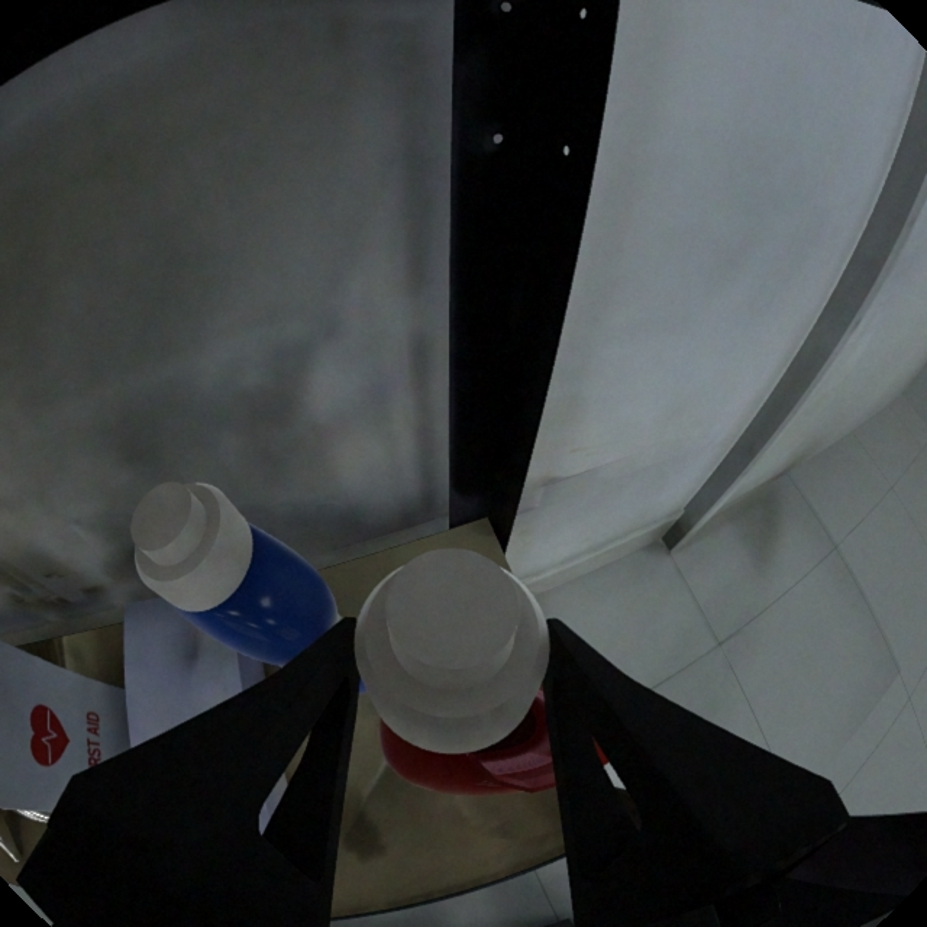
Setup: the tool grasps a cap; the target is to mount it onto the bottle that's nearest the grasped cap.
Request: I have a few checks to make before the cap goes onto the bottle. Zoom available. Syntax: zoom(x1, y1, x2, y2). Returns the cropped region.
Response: zoom(320, 490, 740, 910)
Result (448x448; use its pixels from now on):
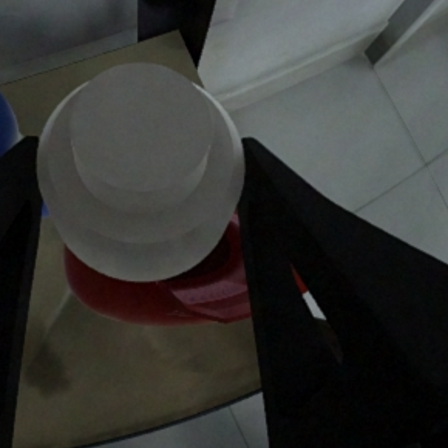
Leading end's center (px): (140, 187)
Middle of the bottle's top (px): (229, 248)
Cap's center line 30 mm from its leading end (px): (139, 130)
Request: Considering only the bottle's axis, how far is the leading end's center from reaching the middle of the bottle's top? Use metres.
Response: Unclear from nearly end-on: probably 0.002 to 0.016 m. A look from the side would help.
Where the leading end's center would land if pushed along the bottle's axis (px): (140, 193)
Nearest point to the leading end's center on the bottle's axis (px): (237, 247)
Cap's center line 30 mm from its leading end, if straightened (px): (140, 163)
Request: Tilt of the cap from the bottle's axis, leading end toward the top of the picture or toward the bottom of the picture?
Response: Down
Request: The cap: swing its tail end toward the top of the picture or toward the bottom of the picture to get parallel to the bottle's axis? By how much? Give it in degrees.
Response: Down, 12.6°
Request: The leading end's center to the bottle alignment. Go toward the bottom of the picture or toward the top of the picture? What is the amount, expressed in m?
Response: Down, 0.016 m
